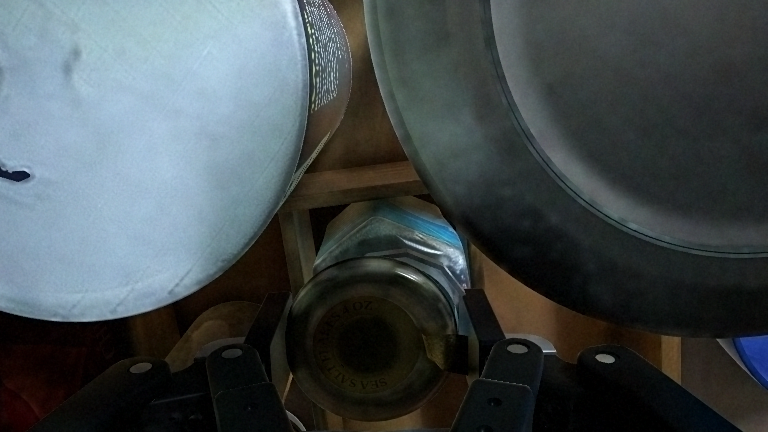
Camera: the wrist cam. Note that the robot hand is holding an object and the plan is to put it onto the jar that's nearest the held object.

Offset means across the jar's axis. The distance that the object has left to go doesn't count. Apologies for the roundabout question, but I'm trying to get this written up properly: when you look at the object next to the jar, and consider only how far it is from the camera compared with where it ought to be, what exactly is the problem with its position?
It's too far from the camera
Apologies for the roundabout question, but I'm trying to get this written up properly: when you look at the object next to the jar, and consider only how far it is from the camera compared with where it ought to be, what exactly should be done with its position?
Move it closer to the camera
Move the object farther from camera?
No
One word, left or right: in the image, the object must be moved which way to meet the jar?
right
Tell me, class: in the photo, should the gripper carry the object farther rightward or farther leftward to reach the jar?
It should carry it farther rightward.
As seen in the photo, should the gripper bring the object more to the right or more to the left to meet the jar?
It should bring it more to the right.
